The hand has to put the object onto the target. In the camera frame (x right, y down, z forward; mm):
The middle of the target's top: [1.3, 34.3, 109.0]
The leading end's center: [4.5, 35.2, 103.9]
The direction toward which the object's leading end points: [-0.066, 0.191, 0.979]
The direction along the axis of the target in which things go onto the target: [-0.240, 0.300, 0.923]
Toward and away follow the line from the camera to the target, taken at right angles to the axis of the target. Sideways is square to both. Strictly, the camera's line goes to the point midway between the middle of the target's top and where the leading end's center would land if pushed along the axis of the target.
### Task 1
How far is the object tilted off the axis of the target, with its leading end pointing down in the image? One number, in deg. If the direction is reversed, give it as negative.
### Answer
-7
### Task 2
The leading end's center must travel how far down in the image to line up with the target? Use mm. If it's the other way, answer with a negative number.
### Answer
-2.5
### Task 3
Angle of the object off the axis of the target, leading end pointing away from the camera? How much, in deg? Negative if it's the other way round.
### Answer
10
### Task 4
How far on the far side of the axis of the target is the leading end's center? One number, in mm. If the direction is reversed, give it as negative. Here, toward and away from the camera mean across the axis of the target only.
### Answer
2.0
